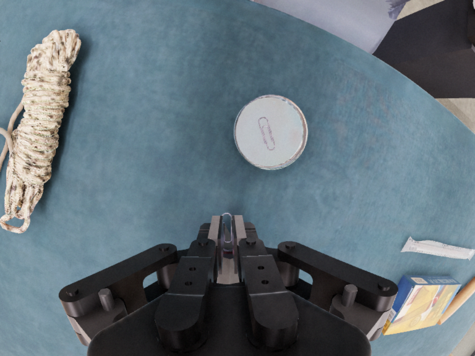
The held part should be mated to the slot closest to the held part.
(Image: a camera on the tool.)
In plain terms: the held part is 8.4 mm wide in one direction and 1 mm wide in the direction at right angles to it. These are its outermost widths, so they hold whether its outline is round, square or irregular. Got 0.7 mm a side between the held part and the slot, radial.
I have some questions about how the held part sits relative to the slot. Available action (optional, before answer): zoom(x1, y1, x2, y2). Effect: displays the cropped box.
zoom(190, 200, 290, 300)
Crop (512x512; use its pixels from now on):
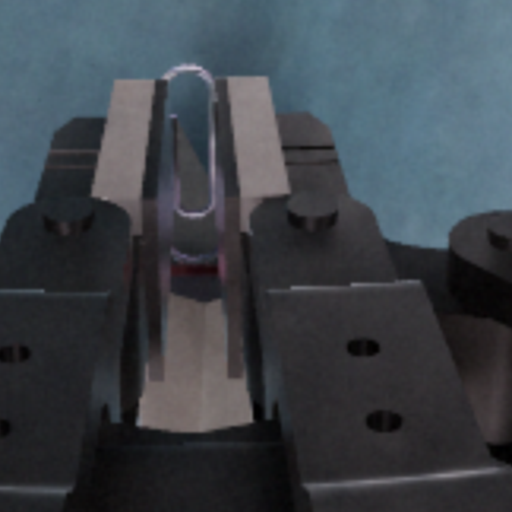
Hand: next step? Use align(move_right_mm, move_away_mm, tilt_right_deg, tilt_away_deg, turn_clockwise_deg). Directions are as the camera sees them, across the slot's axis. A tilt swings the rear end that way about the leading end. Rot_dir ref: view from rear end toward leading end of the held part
align(0.6, -1.5, 4, -1, -1)
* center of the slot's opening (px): [200, 270]
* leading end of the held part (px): [196, 263]
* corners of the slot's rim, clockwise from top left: [163, 265], [236, 265], [238, 274], [164, 274]
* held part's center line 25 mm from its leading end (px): [190, 92]
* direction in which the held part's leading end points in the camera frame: [0.02, 0.98, 0.20]
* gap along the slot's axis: 0.1 mm
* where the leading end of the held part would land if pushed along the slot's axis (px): [196, 264]
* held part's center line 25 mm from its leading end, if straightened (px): [204, 93]
